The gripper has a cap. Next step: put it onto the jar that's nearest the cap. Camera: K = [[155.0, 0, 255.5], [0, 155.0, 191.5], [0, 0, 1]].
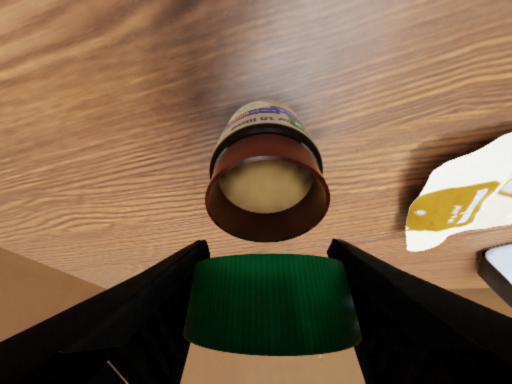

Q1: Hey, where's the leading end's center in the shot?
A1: (267, 267)
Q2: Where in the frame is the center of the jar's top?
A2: (266, 210)
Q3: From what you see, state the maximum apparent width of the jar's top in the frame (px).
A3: 126
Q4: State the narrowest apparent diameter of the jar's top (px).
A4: 85
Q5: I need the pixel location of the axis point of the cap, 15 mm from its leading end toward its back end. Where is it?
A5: (268, 305)
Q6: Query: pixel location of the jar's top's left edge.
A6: (206, 211)
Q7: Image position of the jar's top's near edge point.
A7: (264, 155)
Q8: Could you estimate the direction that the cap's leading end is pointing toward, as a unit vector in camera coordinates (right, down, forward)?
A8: [0.00, -0.84, 0.55]
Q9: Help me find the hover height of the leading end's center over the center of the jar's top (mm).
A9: 18.1
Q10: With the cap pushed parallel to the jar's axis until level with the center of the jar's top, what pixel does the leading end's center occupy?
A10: (266, 236)
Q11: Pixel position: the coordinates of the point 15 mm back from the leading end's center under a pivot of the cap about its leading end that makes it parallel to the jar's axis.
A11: (268, 304)
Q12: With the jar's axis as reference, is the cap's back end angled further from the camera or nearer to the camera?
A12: Further
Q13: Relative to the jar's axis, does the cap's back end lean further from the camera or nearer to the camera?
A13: Further
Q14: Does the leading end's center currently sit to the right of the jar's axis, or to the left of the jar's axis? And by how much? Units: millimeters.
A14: 0.5 mm left
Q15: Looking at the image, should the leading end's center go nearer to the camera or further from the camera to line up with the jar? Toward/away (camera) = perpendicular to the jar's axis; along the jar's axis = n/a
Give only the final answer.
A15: Nearer
